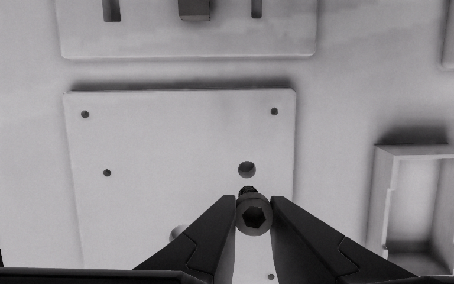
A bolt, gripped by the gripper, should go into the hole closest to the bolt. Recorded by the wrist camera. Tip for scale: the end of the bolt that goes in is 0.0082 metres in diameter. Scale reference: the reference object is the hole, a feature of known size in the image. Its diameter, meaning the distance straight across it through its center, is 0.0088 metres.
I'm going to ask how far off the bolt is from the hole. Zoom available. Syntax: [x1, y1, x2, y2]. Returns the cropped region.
[180, 154, 310, 284]
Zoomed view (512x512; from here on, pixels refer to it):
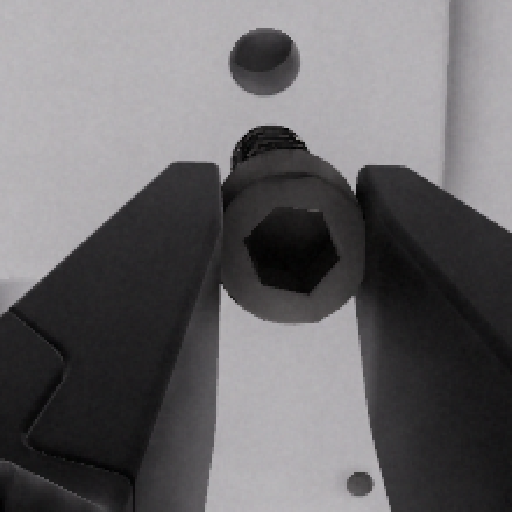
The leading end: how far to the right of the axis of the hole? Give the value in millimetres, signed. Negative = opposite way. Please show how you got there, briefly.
Leading end at x=270, y=162, hole at x=265, y=62
Gap along the axis ≈ 30.7 mm
Pushed straight in, it lands at x=249, y=68
Its miss has a component of 16.9 px to the left
Scale that way ≈ 7.88 px/mm
Offset = 16.9 / 7.88 = 2.1 mm
So: -2.1
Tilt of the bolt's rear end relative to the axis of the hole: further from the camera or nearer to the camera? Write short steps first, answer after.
If it were straight, the bolt would be seen about 23° from end-on
It's seen about 15° from end-on
Its rear end leans 23 - 15 = 8° nearer to the camera, so its leading end points further from the camera
So: Nearer
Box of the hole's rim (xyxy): [230, 28, 300, 95]
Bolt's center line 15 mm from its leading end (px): x=280, y=203
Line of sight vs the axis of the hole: 19°
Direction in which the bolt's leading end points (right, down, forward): [0.00, -0.08, 1.00]
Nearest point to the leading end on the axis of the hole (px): x=289, y=154
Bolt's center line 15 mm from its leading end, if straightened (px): x=284, y=226
